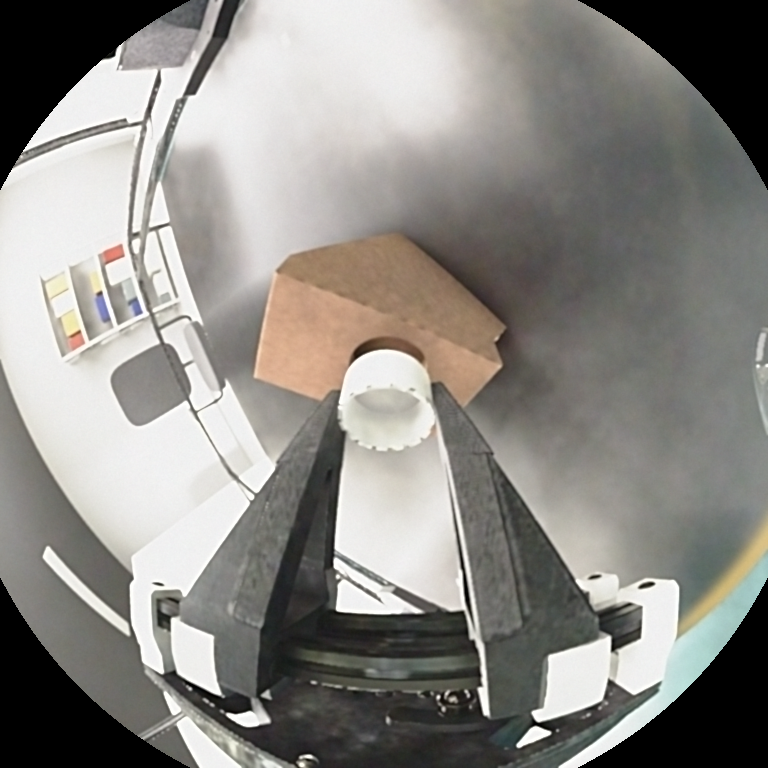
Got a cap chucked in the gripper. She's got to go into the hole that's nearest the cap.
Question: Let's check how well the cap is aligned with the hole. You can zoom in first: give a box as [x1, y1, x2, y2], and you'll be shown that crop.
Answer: [300, 260, 480, 440]
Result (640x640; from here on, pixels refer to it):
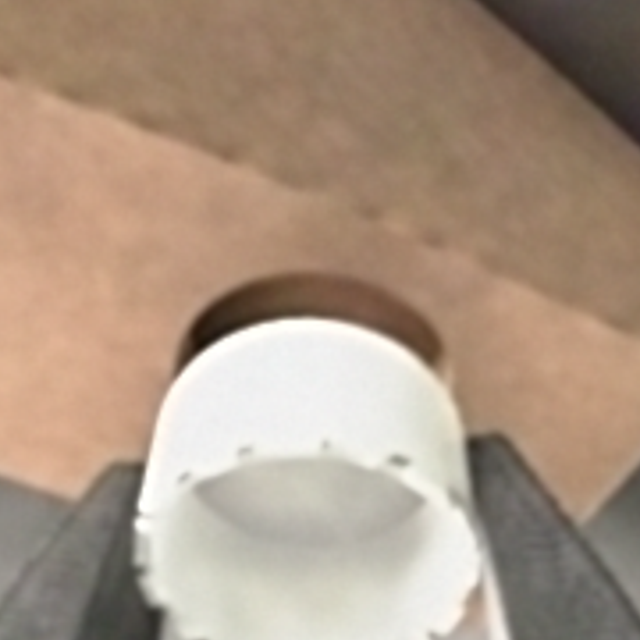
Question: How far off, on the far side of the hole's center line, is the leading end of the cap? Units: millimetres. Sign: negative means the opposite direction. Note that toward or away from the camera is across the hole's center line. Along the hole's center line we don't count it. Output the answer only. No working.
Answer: -3.8
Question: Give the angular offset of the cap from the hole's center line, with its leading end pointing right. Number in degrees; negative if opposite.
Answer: -0.6
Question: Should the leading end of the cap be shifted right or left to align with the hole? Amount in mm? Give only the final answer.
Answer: Left, 0.4 mm
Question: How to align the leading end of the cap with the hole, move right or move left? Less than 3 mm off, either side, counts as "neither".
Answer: neither
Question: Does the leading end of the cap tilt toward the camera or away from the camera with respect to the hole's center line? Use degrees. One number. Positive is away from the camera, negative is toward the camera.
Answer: 3.6
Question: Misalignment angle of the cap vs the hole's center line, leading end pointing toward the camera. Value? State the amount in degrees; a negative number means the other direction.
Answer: -3.6
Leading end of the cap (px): (312, 439)
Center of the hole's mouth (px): (312, 385)
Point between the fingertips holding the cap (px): (305, 456)
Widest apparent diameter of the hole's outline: 278 px
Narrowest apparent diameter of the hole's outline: 211 px
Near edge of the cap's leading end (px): (320, 316)
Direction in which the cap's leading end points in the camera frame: [0.04, -0.65, 0.76]
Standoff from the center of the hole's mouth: 12.6 mm
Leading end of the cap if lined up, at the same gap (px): (306, 465)
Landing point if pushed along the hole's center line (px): (317, 359)
